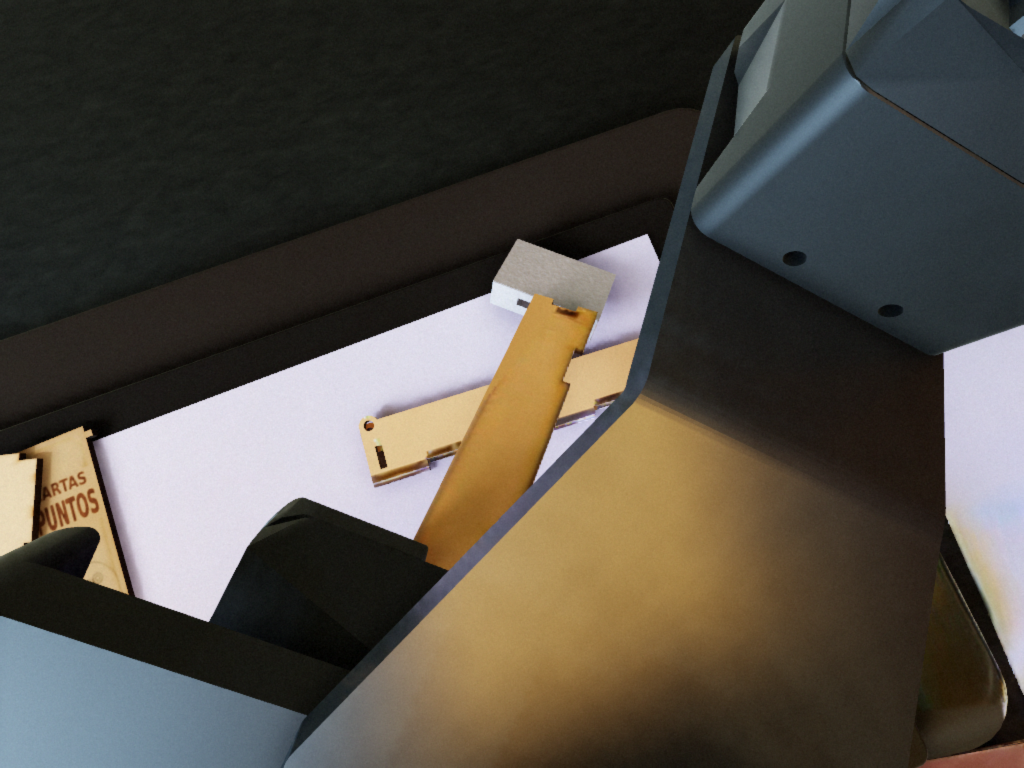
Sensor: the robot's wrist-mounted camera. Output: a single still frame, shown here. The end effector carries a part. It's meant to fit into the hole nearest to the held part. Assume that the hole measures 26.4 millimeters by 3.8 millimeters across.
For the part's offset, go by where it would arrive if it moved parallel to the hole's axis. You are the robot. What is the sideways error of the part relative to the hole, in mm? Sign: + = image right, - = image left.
+5.5 mm
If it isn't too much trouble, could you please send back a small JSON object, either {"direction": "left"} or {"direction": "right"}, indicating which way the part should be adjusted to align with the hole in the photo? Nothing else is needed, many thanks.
{"direction": "left"}
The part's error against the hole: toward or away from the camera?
Toward
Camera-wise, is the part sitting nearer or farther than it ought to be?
nearer
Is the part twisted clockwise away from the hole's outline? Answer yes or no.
No
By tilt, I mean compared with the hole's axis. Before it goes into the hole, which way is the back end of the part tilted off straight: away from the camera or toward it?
The back end is tilted 2° away from the camera.
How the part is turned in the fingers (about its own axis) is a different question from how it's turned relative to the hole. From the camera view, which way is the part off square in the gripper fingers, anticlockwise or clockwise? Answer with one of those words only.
anticlockwise
